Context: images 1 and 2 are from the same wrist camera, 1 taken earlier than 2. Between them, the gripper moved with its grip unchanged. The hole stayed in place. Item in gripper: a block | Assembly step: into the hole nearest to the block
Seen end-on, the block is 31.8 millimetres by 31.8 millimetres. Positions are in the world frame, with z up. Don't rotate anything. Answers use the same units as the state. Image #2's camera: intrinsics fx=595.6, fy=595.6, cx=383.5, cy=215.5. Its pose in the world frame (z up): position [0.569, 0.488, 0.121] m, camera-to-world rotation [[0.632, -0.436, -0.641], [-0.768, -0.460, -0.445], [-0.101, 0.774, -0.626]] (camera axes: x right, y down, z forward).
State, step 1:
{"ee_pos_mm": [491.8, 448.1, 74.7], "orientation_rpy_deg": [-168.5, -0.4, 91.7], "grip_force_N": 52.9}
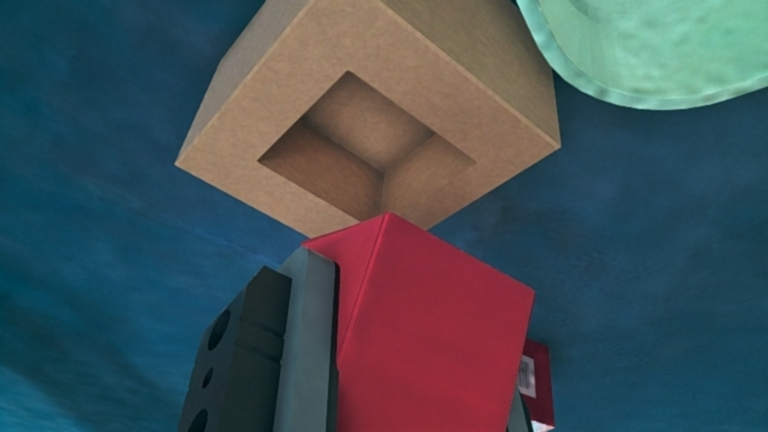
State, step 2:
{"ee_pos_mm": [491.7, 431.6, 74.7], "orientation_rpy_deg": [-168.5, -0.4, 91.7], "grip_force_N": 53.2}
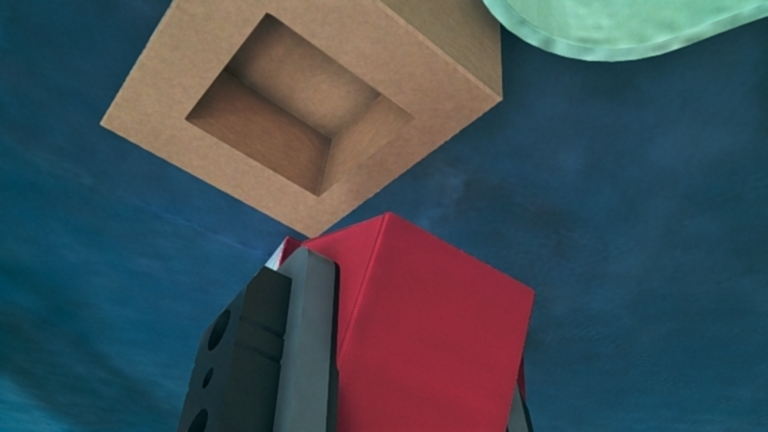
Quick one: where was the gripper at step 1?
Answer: [491.8, 448.1, 74.7]
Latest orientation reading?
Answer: [-168.5, -0.4, 91.7]
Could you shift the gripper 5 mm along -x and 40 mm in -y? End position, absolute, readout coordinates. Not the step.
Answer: [486.7, 391.6, 74.7]
